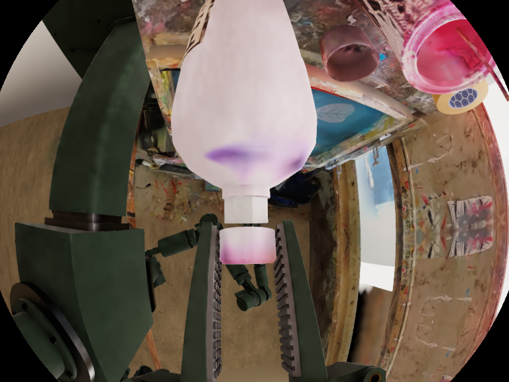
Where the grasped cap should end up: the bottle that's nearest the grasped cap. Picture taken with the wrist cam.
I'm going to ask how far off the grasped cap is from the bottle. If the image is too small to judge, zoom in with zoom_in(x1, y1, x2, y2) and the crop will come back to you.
zoom_in(210, 200, 310, 300)
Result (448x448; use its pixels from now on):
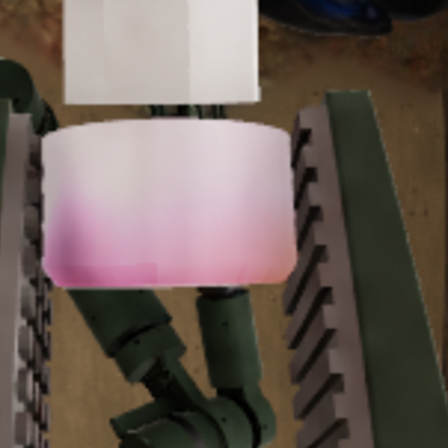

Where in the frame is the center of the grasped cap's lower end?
[166, 143]

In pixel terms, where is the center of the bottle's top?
[163, 102]

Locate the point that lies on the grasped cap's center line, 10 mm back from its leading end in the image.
[168, 232]

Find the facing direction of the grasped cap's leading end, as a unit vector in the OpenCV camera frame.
[-0.03, -0.92, 0.39]

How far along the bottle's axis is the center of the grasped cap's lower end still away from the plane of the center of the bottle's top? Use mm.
4.5 mm

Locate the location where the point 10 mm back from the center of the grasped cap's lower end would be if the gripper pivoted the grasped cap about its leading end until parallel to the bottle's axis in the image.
[168, 231]

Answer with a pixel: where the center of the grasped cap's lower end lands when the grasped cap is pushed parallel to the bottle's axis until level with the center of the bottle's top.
[166, 103]

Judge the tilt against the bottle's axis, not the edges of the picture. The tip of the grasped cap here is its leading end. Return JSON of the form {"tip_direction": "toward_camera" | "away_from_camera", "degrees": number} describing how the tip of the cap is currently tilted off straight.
{"tip_direction": "away_from_camera", "degrees": 14}

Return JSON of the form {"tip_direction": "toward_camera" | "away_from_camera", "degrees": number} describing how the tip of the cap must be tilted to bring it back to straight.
{"tip_direction": "toward_camera", "degrees": 14}
